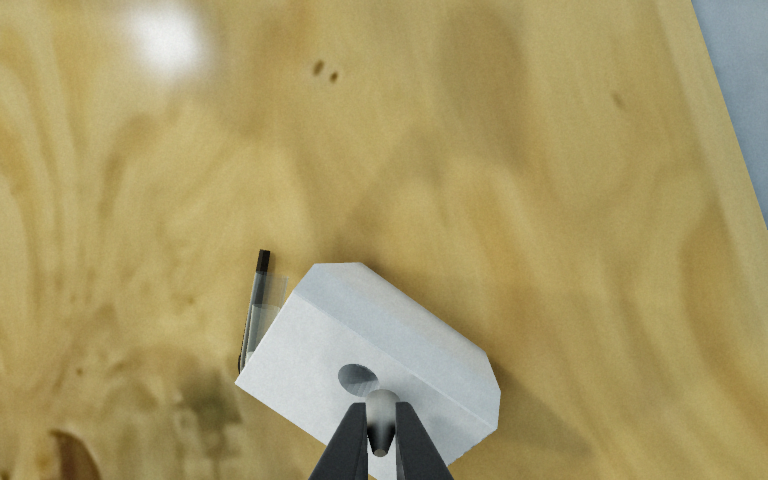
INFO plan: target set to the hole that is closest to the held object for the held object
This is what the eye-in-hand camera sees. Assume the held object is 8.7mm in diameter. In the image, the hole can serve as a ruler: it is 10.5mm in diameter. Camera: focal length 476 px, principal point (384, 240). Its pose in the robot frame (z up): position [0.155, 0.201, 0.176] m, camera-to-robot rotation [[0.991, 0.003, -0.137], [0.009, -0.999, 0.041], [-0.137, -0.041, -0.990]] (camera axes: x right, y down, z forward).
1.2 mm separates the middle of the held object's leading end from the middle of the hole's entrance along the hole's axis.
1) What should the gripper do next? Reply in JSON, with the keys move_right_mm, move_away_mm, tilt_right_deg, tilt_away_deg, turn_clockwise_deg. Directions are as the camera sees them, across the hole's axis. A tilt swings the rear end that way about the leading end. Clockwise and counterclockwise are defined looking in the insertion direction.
{"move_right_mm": -7.3, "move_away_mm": -2.4, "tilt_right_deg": -12, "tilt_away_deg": 8, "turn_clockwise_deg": 0}
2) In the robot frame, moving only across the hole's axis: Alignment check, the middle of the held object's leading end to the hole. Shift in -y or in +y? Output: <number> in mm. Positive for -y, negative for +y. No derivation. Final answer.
-4.6
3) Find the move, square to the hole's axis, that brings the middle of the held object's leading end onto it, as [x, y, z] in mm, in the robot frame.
[-5.9, 4.6, 1.6]
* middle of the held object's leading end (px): (382, 403)
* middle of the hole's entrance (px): (358, 380)
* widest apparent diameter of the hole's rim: 44 px
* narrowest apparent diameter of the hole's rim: 31 px
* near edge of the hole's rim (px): (364, 366)
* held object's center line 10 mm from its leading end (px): (380, 436)
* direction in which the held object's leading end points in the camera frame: [0.03, -0.41, 0.91]
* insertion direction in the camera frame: [0.28, -0.46, 0.85]
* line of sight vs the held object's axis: 43°
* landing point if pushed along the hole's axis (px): (383, 399)
